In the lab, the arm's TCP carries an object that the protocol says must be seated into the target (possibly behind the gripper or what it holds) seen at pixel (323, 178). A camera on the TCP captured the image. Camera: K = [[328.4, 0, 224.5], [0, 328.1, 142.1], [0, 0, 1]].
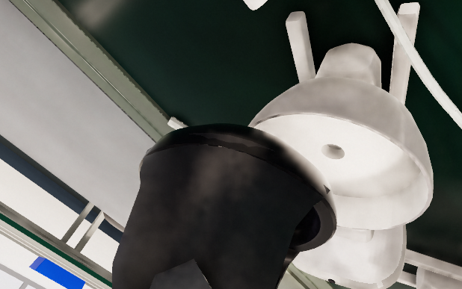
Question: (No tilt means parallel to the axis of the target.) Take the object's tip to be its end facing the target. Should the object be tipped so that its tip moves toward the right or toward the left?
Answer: Its tip should move toward the right.
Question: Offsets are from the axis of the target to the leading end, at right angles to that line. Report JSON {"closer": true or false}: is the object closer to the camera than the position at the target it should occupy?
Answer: {"closer": true}
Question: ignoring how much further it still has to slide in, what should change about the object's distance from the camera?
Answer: make it farther
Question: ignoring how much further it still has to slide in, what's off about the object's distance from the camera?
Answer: it's too close
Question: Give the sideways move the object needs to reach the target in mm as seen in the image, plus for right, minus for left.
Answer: +36.1 mm
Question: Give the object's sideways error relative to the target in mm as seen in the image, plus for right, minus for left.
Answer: -36.1 mm
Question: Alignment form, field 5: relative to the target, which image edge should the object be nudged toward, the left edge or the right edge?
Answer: Right edge
